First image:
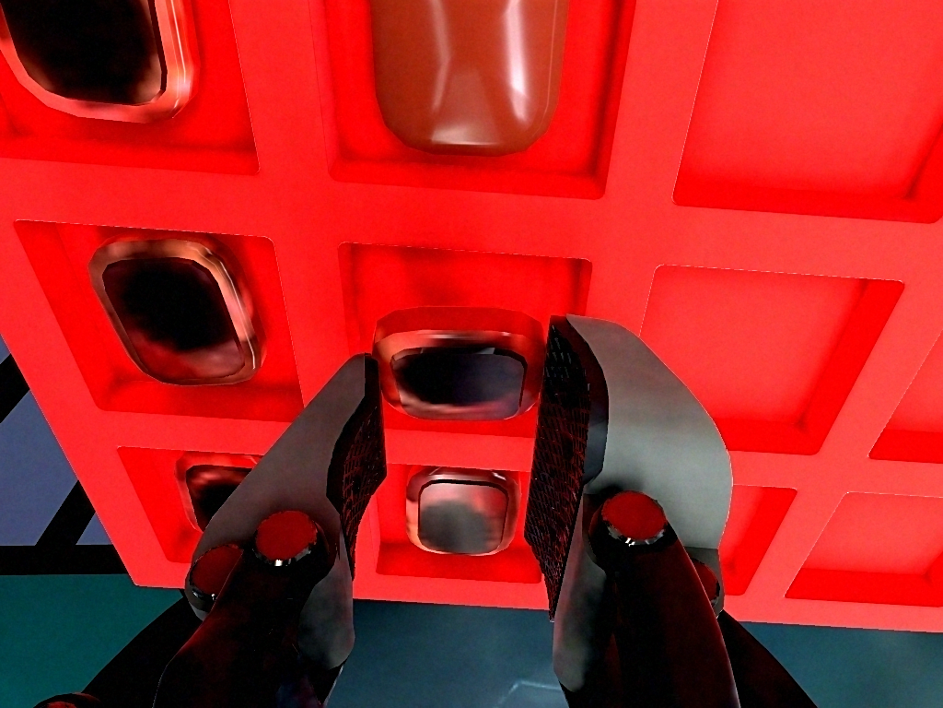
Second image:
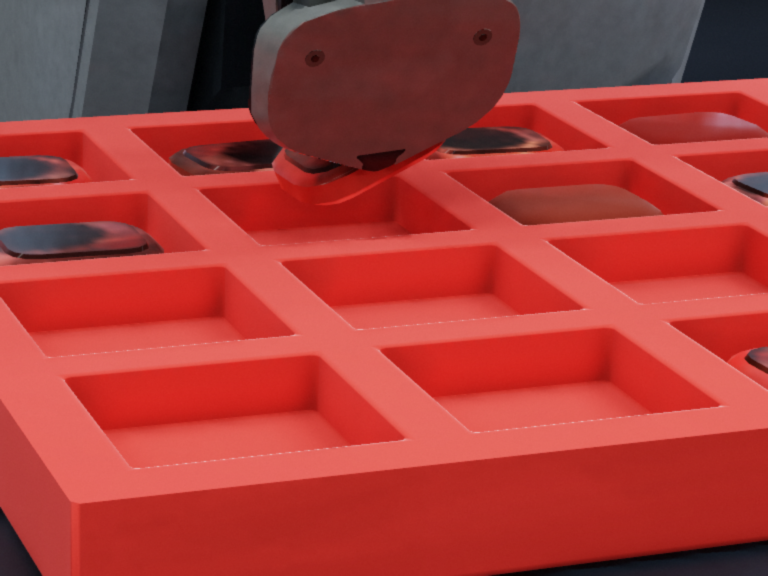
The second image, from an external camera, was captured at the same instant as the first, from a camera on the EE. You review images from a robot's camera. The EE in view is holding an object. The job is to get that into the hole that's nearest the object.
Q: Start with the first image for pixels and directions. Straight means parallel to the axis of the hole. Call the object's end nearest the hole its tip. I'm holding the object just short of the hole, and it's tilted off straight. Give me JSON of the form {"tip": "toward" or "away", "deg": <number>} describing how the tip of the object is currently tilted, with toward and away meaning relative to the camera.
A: {"tip": "toward", "deg": 24}
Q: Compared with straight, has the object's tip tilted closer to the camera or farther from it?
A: Closer to the camera.
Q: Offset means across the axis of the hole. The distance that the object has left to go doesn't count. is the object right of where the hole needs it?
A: no
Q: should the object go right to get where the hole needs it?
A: yes
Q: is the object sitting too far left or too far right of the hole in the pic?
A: too far left
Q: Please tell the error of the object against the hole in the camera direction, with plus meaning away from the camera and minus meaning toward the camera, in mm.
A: -8.8 mm
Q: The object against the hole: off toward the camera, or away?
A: toward the camera
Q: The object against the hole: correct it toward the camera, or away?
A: away
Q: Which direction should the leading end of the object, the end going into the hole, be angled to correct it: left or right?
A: right
